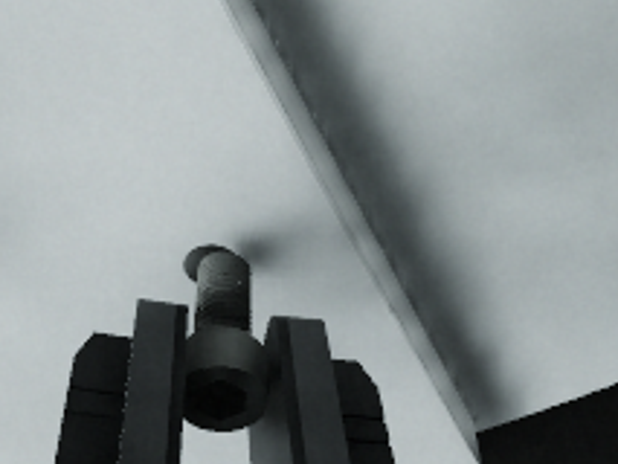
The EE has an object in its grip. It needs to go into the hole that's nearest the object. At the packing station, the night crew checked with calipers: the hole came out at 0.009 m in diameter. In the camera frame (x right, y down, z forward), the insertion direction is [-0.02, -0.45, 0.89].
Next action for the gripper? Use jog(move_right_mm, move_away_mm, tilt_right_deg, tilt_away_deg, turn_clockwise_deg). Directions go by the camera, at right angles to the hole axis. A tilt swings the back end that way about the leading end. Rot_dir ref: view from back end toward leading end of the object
jog(-1.9, 3.5, -1, 4, 0)
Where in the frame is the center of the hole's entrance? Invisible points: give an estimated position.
[212, 267]
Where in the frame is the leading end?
[224, 270]
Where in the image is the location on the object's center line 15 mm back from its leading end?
[222, 335]
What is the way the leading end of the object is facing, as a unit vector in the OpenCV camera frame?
[-0.05, -0.38, 0.92]
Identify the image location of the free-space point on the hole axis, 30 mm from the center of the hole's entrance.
[200, 410]
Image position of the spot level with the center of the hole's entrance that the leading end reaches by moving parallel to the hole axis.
[225, 251]
